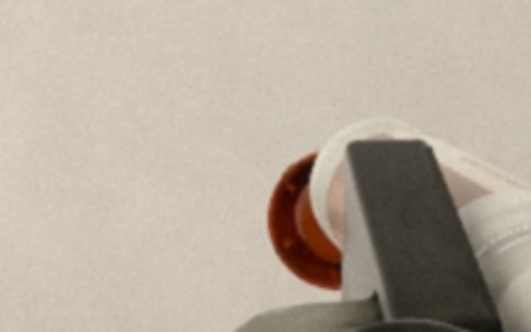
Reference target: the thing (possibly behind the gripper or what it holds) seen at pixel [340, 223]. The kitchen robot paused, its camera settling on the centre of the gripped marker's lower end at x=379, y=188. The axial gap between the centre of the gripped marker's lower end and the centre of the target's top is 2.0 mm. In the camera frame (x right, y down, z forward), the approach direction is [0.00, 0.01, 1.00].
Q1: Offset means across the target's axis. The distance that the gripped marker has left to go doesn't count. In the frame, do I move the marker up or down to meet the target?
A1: down
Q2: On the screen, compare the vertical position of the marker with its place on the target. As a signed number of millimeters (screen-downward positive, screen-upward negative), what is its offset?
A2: -5 mm
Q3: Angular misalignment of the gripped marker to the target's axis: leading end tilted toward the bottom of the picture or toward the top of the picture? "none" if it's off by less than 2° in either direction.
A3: none
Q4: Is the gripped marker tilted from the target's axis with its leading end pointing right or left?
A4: left
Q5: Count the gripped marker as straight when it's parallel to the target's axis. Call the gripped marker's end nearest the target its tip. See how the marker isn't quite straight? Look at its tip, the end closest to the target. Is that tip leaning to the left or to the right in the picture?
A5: Left
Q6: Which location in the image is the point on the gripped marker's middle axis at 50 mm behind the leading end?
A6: x=450, y=243
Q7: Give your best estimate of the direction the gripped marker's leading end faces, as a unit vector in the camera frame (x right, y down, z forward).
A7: [-0.06, -0.01, 1.00]
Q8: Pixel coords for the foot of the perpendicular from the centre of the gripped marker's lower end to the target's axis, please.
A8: x=341, y=225
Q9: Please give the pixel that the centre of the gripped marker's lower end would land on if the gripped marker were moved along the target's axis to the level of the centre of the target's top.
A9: x=378, y=186
